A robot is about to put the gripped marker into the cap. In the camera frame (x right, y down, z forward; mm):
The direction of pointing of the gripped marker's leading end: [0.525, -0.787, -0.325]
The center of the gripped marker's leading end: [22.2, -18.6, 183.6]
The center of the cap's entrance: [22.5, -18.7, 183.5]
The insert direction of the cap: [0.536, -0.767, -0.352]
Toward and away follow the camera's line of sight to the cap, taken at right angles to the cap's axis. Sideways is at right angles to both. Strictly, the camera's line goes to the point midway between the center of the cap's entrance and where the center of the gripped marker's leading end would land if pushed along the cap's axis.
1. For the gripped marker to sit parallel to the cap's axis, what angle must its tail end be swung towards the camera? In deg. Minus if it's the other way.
-2
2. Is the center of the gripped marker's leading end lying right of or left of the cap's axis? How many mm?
left, 0.2 mm
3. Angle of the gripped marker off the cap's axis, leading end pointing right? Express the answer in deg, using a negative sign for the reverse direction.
-1
